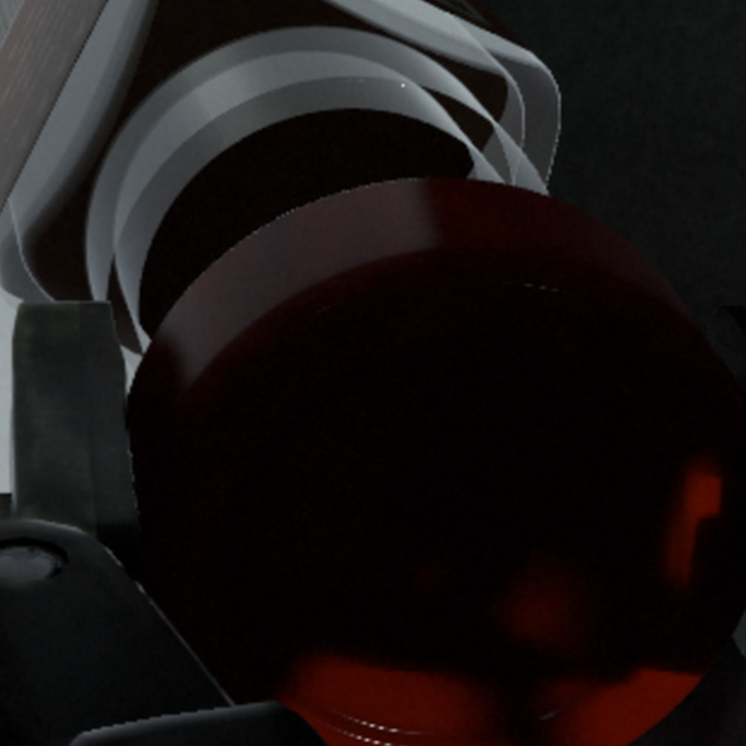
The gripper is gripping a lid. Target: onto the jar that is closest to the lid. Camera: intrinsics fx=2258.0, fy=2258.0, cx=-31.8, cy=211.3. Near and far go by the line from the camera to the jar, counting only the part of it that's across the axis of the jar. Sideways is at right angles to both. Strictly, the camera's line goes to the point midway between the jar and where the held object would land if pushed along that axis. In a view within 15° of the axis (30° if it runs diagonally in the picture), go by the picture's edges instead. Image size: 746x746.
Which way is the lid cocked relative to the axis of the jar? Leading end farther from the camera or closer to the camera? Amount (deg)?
0 degrees
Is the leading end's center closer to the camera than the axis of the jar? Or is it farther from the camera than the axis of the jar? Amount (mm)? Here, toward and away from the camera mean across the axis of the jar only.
4.3 mm farther
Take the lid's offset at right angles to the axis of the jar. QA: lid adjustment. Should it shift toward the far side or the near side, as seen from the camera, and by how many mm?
Near side, 4.3 mm
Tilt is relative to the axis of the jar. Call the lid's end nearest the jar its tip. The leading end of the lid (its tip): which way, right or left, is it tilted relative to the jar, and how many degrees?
Right, 3°
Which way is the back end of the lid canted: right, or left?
It's canted left.
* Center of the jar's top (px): (337, 301)
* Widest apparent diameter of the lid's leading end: 604 px
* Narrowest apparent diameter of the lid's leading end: 521 px
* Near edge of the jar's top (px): (231, 108)
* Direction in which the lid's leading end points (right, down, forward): [-0.01, -0.37, 0.93]
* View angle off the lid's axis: 30 degrees
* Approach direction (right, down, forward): [-0.06, -0.34, 0.94]
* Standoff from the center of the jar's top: 20.2 mm
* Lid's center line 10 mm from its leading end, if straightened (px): (449, 517)
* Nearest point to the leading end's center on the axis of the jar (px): (395, 406)
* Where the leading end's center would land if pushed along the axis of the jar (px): (354, 345)
